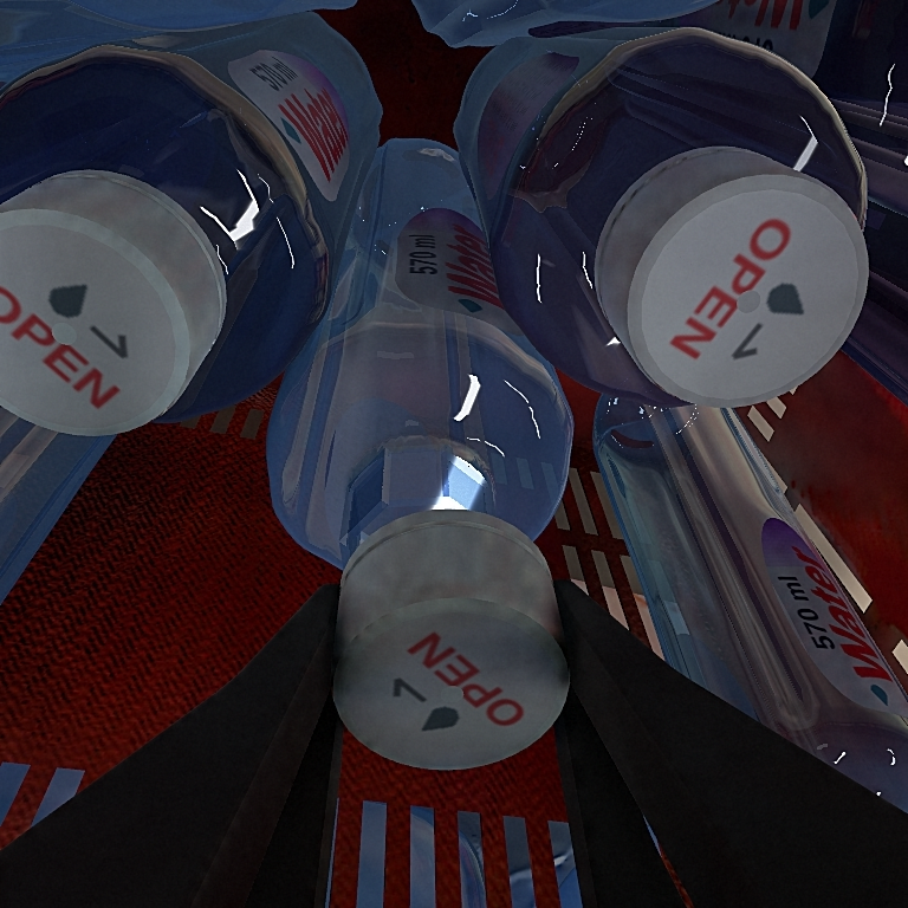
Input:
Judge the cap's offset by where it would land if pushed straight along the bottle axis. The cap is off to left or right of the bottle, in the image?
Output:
Right

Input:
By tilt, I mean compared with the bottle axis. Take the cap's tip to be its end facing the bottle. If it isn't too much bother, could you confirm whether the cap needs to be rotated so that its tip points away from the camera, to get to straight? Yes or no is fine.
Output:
No

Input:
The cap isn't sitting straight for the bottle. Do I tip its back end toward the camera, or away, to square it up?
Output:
Away
